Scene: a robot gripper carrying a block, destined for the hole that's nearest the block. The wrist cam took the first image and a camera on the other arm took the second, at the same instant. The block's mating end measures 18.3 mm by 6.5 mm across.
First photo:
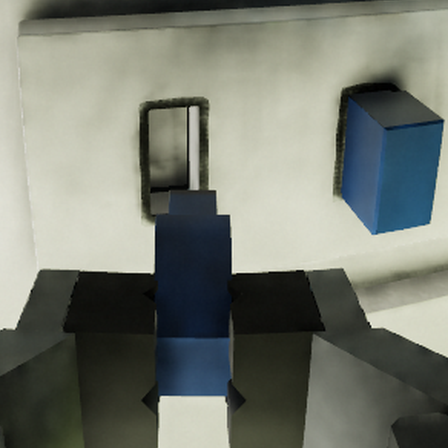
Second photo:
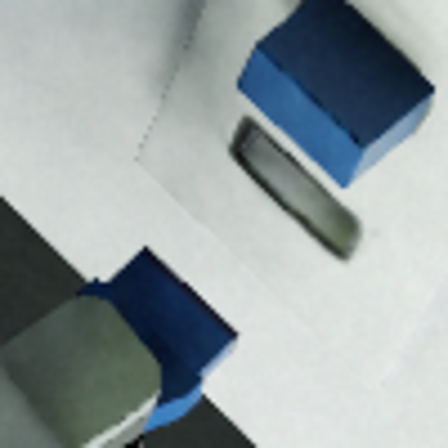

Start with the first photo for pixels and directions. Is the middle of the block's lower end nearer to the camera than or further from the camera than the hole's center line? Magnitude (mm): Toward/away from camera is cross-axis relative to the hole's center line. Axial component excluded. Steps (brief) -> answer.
The first photo: leading end at [192, 243], hole at [174, 163]
The second photo: leading end at [190, 297], hole at [295, 190]
Let g be the gap along the axis, d the offset away from the first photo's camera, and s the offset to the right in the first photo
s ≈ -2.2 mm
In the first photo it looks 11.9 mm out along the axis: 0.48 g + 0.88 d + 0.02 s = 11.9
In the second photo it looks 20.5 mm out along the axis: 0.86 g - 0.26 d - 0.44 s = 20.5
Solving: g = 23.0 mm, d = 1.0 mm
Final answer: further, 1.0 mm
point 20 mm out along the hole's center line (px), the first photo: [199, 222]
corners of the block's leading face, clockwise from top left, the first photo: [169, 189], [216, 190], [213, 293], [169, 292]
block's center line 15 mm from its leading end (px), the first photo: [192, 308]
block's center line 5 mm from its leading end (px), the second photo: [165, 320]
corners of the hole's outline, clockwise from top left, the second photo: [251, 123], [356, 225], [339, 256], [235, 154]
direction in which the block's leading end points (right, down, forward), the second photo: [0.70, -0.68, 0.21]
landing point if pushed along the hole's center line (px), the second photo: [301, 204]
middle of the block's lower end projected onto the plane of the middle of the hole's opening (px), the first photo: [164, 172]
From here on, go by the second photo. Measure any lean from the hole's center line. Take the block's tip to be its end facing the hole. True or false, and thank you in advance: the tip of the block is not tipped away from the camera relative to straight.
True
